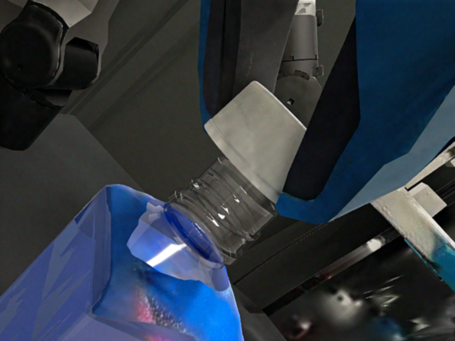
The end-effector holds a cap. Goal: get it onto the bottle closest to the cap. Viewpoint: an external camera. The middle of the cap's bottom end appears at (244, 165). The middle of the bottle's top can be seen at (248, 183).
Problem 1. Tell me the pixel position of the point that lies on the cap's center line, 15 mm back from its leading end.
(274, 136)
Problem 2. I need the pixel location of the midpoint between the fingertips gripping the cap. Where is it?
(271, 162)
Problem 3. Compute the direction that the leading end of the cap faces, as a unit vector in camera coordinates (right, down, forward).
[-0.71, 0.69, 0.15]
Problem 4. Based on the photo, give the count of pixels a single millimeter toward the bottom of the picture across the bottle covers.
2.5
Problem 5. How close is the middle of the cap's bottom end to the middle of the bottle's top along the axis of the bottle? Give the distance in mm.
6 mm
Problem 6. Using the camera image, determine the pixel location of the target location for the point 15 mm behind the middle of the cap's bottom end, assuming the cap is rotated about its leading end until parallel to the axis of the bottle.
(274, 136)
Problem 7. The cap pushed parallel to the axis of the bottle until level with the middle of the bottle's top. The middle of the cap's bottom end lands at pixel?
(232, 176)
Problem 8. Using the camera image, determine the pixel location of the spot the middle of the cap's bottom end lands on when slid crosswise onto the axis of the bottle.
(258, 173)
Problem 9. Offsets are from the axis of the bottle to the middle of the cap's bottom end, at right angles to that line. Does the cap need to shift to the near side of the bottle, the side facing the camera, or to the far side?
far
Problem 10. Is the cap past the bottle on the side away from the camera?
No
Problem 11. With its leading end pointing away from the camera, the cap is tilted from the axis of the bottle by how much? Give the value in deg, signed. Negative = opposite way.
-1.1
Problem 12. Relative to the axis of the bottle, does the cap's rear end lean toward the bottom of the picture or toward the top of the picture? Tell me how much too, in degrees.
0.4 deg down
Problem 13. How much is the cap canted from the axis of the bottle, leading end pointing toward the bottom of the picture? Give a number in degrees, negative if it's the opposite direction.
-0.4
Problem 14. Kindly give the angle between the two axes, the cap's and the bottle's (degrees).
1.2
